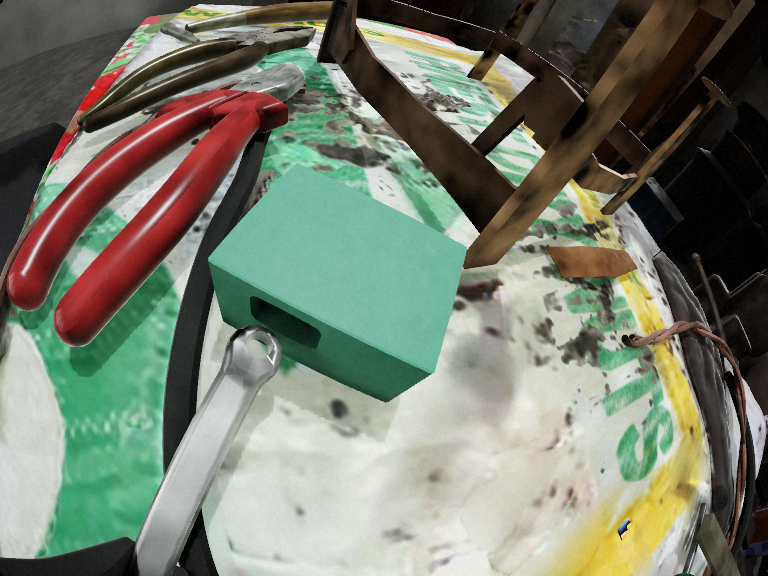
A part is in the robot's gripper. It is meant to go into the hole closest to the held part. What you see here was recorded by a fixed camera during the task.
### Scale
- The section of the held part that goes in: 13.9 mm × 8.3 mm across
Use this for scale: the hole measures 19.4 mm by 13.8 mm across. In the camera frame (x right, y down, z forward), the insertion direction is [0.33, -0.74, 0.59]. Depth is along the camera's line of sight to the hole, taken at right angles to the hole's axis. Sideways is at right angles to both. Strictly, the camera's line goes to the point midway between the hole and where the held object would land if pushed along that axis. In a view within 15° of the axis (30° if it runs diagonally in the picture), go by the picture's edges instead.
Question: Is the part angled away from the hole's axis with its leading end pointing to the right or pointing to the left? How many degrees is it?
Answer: 0°
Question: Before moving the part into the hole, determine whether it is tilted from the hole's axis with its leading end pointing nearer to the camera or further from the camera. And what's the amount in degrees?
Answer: 1° nearer
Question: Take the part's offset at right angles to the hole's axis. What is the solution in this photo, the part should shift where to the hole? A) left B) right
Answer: B
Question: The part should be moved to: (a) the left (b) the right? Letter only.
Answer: b
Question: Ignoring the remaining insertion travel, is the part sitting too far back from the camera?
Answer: Yes.
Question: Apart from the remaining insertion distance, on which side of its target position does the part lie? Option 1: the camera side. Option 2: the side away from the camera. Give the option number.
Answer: 2
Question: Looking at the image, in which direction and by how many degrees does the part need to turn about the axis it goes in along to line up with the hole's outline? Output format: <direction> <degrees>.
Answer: counterclockwise 10
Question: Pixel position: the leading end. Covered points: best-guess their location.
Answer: (267, 332)
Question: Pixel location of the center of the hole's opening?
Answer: (283, 323)
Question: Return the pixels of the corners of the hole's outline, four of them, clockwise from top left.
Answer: (249, 292), (323, 330), (315, 351), (251, 317)
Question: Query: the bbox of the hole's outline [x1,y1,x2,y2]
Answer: [249, 292, 323, 351]
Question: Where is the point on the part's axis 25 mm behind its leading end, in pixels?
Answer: (218, 418)
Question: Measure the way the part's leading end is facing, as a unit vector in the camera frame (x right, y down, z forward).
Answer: [0.33, -0.75, 0.57]
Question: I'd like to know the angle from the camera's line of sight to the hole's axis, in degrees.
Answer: 68
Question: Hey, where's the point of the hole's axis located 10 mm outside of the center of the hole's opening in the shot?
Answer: (264, 357)
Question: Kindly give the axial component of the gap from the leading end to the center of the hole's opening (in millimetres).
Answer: 2.6
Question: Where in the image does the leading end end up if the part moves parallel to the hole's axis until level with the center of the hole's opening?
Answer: (271, 323)
